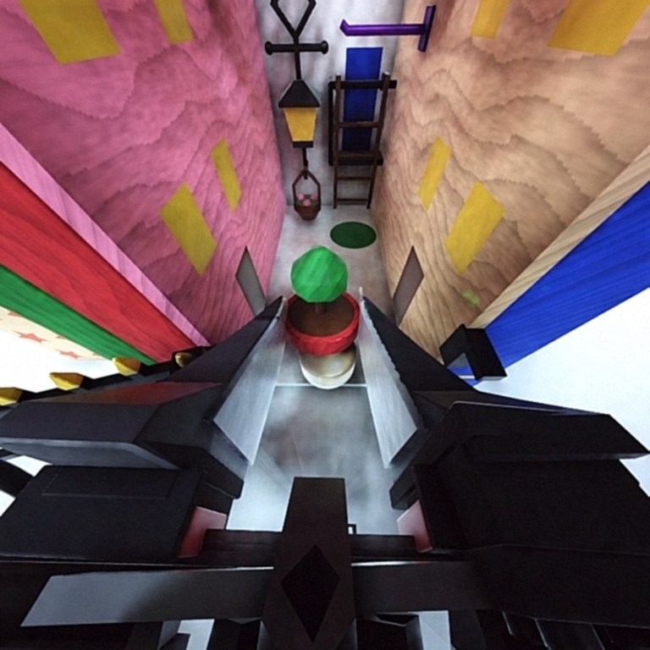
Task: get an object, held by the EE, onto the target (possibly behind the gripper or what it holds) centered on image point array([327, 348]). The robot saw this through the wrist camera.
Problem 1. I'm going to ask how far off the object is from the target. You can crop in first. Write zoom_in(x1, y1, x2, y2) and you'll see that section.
zoom_in(240, 200, 420, 380)
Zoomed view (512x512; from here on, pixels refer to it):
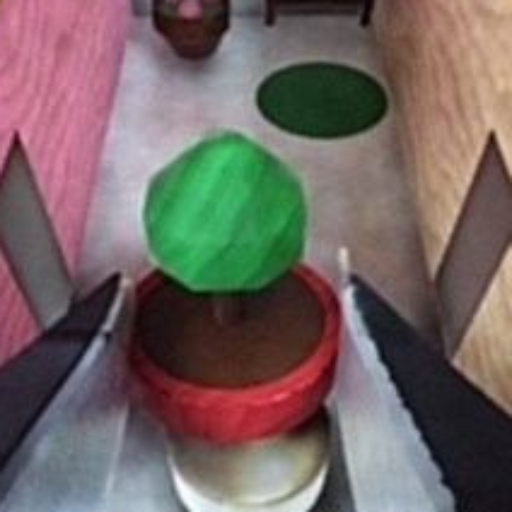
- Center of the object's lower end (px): (232, 355)
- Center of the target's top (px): (248, 423)
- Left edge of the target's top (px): (165, 425)
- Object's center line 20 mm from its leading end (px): (228, 271)
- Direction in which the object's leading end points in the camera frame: [0.02, 0.66, 0.75]
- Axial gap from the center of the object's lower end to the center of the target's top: 4.9 mm
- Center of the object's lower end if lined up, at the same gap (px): (248, 410)
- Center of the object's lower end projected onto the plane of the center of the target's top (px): (233, 369)
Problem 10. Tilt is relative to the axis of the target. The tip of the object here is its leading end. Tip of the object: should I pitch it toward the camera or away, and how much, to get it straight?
Away, 7°
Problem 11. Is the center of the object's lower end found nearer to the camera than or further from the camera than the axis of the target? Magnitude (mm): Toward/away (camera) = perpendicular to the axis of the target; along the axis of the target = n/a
11.5 mm further
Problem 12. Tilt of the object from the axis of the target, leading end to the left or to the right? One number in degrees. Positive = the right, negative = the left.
1
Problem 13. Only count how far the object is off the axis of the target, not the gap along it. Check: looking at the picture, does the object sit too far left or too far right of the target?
Too far left
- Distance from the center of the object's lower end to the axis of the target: 11.8 mm
